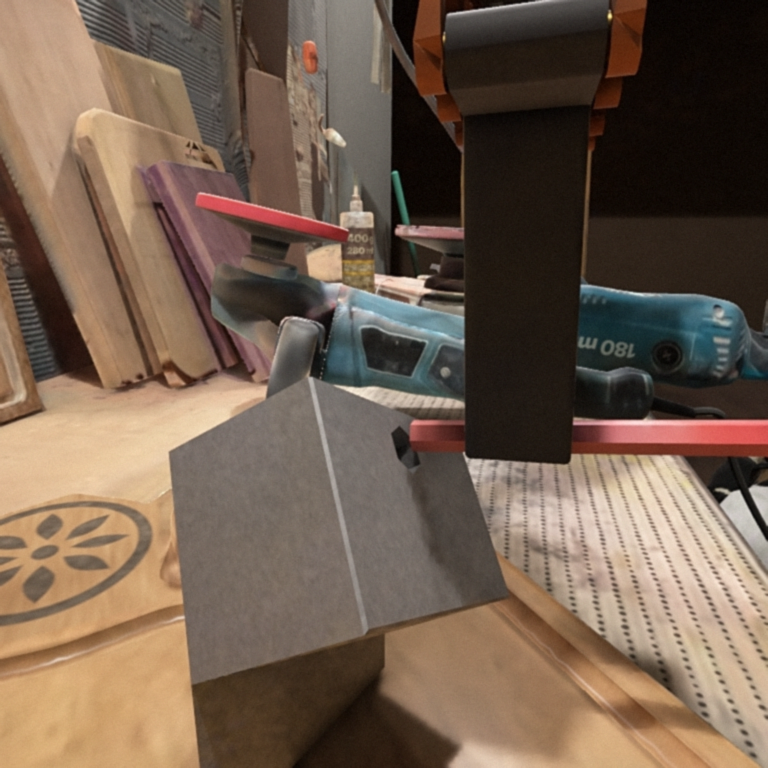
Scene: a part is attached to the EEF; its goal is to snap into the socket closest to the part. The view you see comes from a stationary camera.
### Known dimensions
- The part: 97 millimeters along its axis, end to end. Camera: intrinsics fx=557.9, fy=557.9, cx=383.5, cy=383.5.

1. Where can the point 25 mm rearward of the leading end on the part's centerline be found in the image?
(520, 436)
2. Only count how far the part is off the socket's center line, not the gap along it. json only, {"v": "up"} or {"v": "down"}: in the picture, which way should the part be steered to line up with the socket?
{"v": "down"}
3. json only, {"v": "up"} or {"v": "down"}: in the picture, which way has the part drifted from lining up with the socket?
{"v": "up"}
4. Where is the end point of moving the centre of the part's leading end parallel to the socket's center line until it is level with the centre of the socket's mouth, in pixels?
(405, 439)
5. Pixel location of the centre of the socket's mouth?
(406, 449)
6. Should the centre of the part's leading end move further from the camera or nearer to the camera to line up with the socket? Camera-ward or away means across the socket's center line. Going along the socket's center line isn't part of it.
Nearer
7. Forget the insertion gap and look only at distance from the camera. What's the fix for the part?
Move it toward the camera.
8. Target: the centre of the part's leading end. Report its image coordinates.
(412, 435)
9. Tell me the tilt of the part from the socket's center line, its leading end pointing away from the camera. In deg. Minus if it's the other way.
-9
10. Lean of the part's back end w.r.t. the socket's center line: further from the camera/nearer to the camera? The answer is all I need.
Further
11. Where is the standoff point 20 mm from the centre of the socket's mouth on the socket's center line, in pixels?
(481, 416)
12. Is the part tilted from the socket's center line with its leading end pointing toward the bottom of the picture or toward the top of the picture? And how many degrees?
Up, 23°
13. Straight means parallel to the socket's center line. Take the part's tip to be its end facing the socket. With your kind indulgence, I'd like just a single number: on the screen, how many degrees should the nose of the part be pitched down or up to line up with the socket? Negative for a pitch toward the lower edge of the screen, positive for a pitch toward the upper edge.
-23°
